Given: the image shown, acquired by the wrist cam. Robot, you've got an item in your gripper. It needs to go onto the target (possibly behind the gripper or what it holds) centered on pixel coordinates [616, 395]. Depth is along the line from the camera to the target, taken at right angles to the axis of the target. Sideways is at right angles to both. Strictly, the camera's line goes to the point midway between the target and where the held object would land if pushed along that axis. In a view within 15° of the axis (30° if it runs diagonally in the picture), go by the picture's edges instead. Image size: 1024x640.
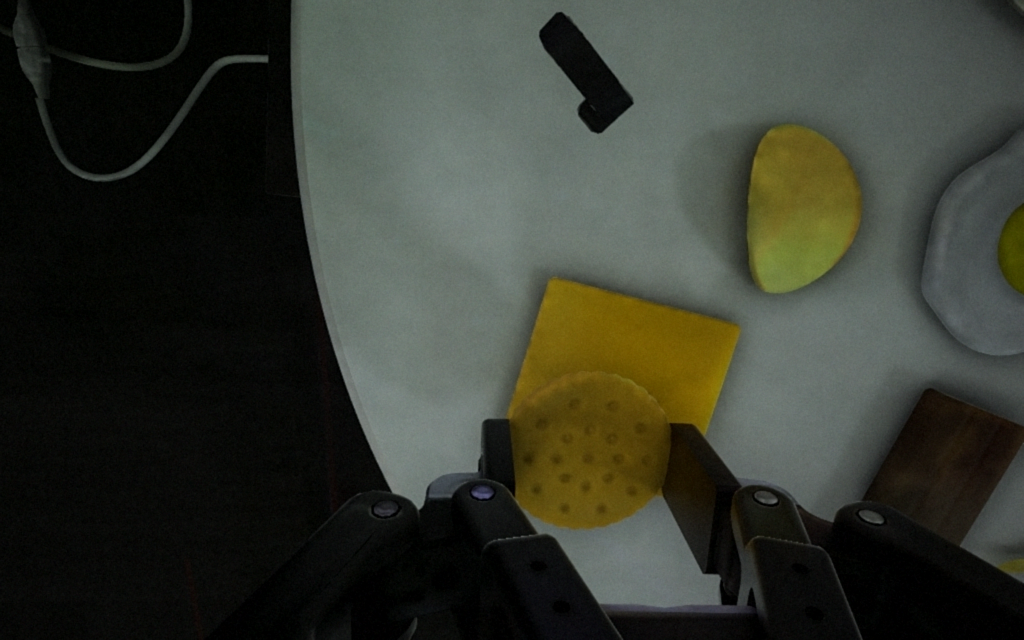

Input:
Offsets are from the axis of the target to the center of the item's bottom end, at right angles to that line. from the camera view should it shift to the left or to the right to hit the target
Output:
to the right
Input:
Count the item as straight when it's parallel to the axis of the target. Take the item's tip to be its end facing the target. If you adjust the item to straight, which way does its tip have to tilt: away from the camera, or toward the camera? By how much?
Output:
Away from the camera, 7 degrees
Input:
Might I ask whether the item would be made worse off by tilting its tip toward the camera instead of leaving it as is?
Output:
Yes
